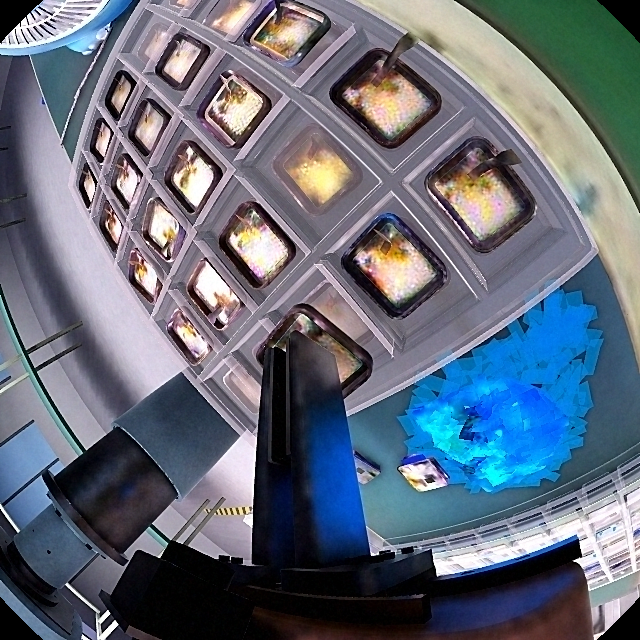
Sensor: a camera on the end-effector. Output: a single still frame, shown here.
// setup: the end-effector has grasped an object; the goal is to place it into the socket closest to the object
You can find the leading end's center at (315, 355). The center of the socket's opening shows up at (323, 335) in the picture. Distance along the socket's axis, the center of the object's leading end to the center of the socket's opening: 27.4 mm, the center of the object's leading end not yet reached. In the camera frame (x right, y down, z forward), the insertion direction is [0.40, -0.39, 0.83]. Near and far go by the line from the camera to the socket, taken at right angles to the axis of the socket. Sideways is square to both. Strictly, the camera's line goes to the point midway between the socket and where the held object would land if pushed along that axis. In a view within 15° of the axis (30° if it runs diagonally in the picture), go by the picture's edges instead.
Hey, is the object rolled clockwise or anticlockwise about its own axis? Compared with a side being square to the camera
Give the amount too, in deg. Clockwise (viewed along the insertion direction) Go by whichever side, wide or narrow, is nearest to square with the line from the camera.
16° clockwise
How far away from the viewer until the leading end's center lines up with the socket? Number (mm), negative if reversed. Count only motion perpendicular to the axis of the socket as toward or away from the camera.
8.1
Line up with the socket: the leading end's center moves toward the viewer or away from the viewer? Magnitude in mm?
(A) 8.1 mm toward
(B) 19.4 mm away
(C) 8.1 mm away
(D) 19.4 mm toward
C
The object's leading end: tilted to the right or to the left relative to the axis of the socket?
left
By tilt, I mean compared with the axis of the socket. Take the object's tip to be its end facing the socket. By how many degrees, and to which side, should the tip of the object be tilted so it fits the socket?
8° to the right
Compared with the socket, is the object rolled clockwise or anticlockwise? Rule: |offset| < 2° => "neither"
anticlockwise
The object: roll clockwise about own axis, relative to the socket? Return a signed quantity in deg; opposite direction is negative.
-7
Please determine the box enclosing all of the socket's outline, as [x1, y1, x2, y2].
[262, 263, 394, 394]
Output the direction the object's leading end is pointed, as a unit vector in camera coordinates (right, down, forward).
[0.24, -0.42, 0.87]
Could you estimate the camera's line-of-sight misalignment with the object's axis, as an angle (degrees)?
36
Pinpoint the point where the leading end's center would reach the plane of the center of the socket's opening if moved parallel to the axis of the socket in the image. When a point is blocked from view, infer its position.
(336, 330)
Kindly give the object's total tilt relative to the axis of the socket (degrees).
10
